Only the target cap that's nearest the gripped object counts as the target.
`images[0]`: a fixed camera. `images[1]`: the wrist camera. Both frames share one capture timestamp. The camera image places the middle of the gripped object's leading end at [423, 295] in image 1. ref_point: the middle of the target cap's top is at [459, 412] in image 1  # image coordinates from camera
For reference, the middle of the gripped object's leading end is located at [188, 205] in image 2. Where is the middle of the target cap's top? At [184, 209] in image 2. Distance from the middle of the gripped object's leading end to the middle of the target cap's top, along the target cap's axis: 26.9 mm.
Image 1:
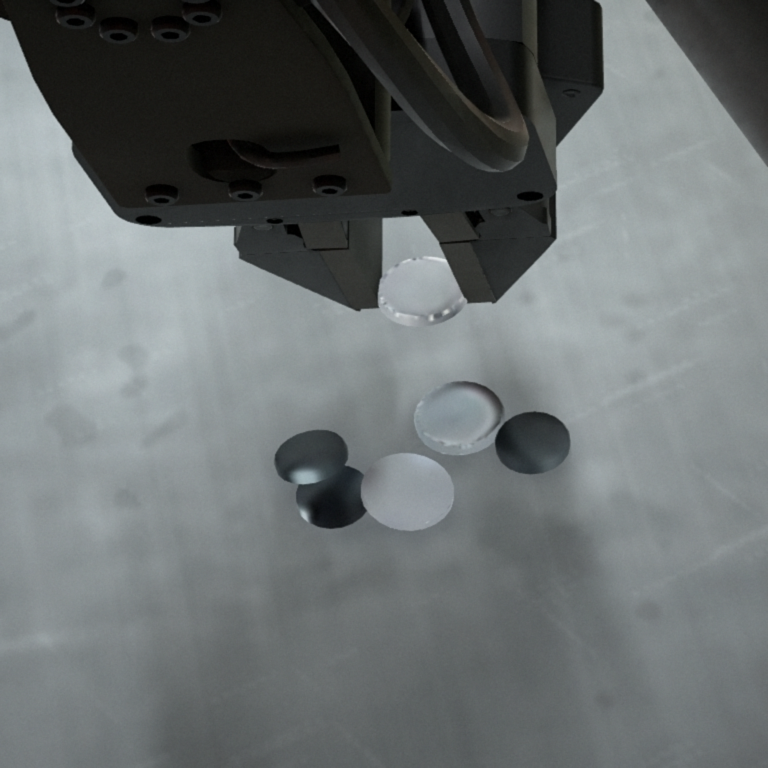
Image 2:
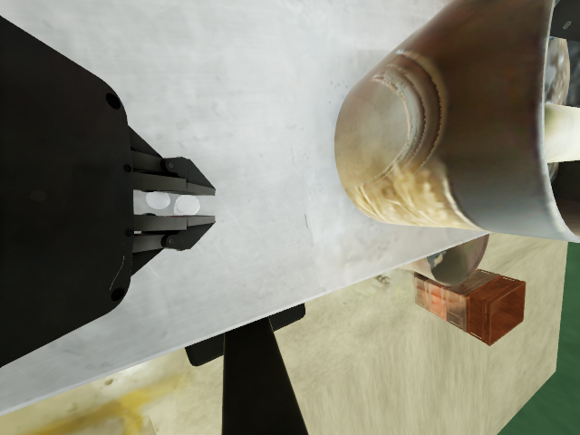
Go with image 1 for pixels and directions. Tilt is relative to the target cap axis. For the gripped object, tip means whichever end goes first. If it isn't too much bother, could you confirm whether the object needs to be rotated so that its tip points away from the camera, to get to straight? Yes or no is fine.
Yes
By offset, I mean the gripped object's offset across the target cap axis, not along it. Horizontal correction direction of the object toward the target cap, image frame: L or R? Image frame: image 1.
R
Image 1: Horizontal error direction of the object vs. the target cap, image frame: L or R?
L
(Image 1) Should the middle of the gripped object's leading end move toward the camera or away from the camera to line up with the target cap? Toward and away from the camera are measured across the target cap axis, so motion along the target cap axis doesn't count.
Toward
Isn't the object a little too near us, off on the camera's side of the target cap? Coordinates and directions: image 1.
No
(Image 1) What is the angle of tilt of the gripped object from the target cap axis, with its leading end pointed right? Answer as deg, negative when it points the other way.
0
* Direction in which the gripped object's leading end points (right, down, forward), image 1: [0.11, 0.72, 0.69]
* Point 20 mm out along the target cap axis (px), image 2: [179, 211]
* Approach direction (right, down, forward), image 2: [-0.33, -0.11, 0.94]
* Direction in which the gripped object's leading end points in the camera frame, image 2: [-0.40, -0.09, 0.91]
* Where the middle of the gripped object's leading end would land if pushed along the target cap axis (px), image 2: [193, 204]
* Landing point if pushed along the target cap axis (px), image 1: [434, 382]
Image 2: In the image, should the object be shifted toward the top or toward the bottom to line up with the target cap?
Toward the bottom
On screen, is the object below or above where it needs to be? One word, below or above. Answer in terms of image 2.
above
